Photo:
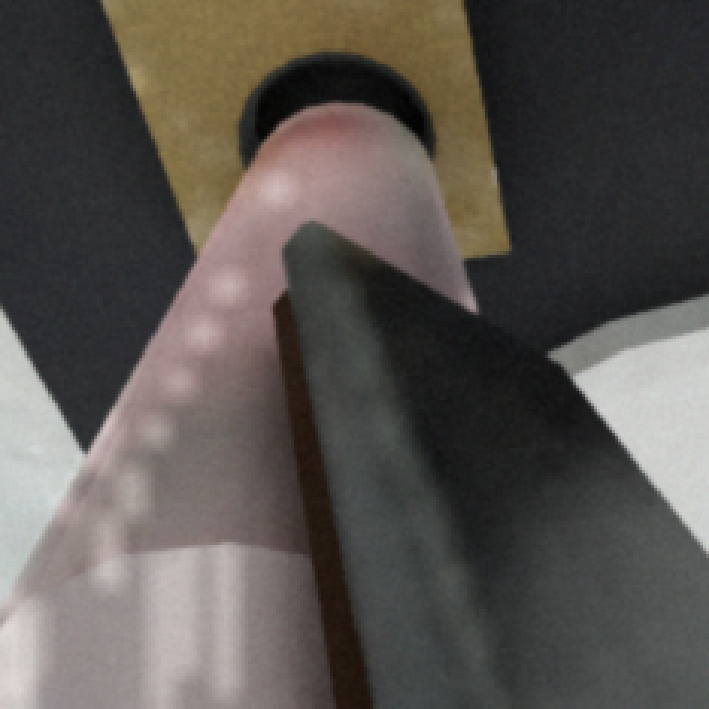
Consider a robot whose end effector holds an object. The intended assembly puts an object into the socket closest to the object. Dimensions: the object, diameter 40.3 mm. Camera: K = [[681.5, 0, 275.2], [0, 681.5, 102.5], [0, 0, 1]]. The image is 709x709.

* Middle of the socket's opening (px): (335, 145)
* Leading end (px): (341, 193)
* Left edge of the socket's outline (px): (245, 132)
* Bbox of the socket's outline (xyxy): [245, 58, 428, 224]
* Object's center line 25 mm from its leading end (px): (336, 239)
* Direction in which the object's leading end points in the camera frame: [0.13, -0.20, 0.97]
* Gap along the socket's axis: 9.5 mm
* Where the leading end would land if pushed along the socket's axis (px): (344, 173)
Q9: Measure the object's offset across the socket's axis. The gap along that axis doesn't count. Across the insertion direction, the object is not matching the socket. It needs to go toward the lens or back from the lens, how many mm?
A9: Toward the lens, 6.7 mm.
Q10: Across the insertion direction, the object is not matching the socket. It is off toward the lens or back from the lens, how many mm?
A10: Back from the lens, 6.7 mm.
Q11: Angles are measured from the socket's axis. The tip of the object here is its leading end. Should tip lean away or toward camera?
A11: toward
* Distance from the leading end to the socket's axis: 7.4 mm
